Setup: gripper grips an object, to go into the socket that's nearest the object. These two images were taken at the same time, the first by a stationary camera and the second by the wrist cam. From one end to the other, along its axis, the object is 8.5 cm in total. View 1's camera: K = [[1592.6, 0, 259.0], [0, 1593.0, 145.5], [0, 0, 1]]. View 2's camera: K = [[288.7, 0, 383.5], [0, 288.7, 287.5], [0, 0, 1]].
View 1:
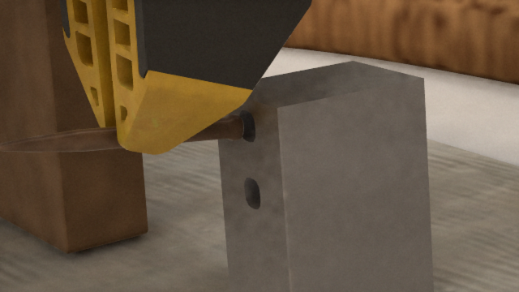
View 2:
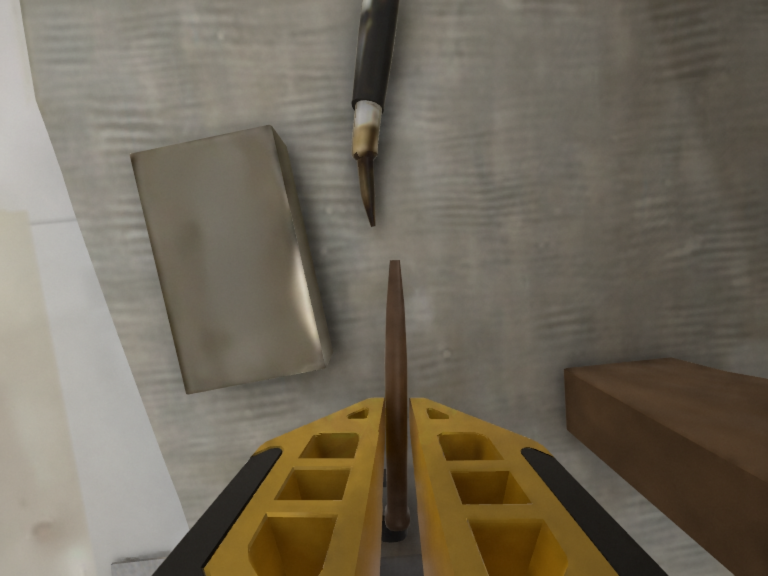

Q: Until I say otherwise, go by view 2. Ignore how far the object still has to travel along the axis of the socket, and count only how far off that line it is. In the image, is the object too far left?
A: No
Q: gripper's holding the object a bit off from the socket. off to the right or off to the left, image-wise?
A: to the right
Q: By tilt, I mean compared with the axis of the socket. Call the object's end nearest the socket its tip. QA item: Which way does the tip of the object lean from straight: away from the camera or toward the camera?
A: The tip leans 6° away from the camera.
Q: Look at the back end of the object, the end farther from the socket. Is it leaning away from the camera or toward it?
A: Toward it
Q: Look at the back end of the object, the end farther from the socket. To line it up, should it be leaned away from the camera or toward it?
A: Away
